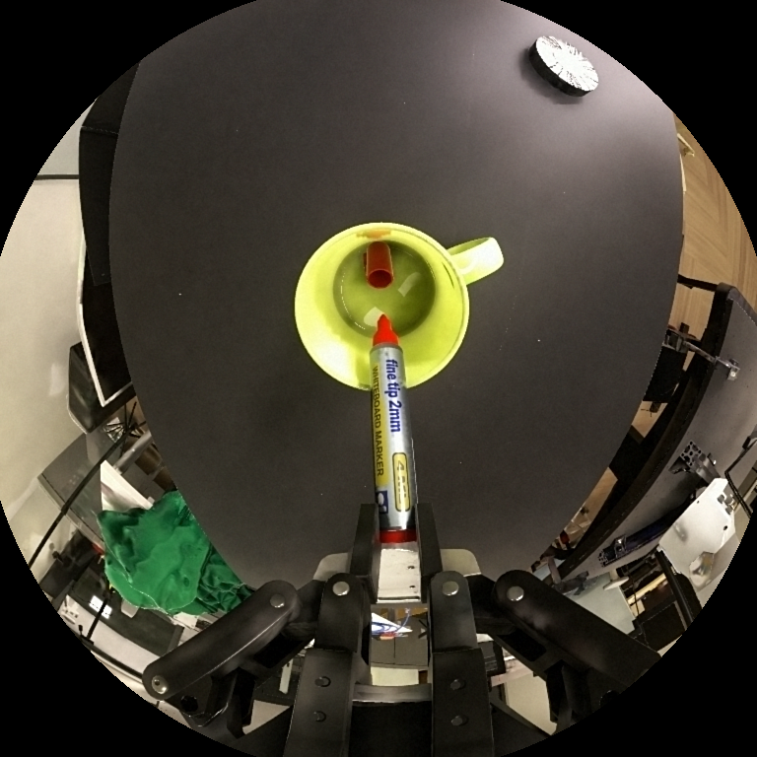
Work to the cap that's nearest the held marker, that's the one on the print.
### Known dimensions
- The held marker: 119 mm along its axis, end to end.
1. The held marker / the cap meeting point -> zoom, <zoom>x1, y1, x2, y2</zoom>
<zoom>300, 230, 430, 360</zoom>
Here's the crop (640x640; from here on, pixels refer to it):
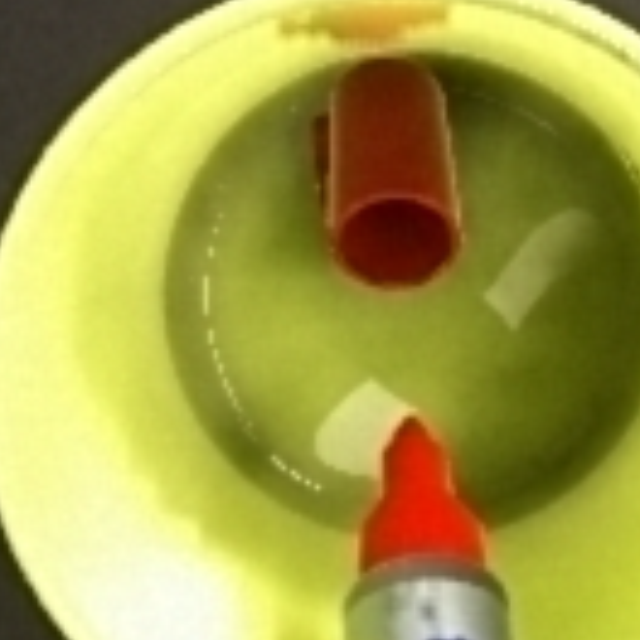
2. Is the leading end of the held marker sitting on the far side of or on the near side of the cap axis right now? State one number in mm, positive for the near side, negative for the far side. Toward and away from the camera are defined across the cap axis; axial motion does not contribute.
0
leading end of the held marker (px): (410, 417)
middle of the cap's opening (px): (395, 242)
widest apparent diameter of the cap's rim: 114 px
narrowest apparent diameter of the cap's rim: 84 px
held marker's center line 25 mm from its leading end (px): (423, 589)
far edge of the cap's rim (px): (398, 283)
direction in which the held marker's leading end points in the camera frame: [-0.05, -0.87, 0.48]
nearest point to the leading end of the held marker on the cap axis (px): (406, 416)
